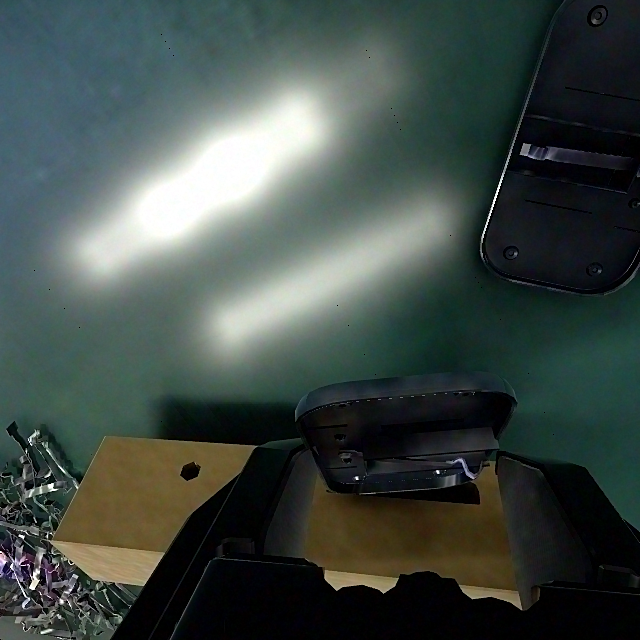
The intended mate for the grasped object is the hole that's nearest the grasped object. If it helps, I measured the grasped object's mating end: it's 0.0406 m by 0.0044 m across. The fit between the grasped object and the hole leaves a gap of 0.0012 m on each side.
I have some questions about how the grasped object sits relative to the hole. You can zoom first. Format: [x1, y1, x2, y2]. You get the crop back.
[190, 260, 540, 610]
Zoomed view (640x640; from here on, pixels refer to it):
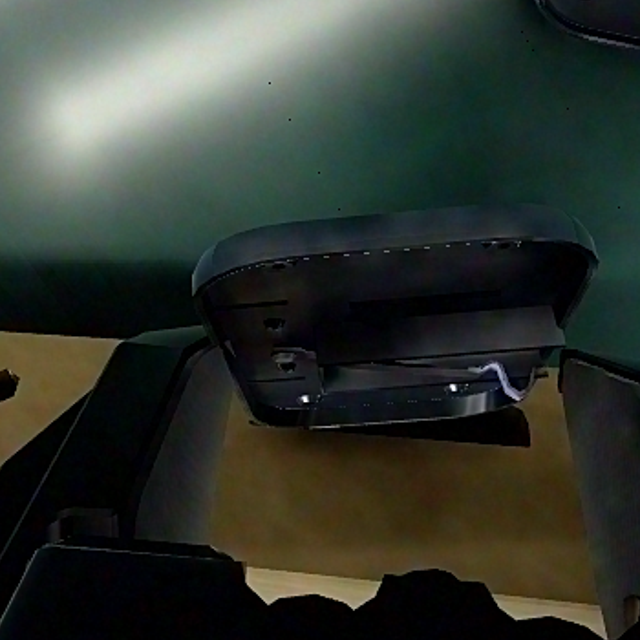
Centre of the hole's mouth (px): (386, 415)
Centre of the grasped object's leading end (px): (383, 410)
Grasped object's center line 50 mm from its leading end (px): (387, 300)
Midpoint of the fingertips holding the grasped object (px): (386, 349)
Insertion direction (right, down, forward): [0.11, 0.72, 0.69]
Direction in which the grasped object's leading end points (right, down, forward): [0.13, 0.52, 0.84]
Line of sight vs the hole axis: 28°
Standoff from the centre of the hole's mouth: 1.2 mm
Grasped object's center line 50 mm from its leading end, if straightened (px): (382, 202)
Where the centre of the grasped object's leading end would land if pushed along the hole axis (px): (383, 413)
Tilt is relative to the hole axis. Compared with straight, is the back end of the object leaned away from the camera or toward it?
Toward the camera
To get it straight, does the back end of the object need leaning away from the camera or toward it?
Away from the camera
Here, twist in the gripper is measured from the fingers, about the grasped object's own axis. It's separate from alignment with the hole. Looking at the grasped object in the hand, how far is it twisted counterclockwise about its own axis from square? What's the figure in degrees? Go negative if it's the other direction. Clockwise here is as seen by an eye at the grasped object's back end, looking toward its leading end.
+8
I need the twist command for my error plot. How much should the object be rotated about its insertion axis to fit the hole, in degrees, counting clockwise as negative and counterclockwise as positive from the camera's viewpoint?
-9°
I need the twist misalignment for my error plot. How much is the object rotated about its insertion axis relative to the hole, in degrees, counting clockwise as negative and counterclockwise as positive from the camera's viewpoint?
9°
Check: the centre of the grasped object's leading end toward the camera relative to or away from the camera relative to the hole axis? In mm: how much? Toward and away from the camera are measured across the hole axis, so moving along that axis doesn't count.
Away, 0.3 mm
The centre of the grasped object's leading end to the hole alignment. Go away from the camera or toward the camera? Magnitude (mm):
Toward, 0.3 mm
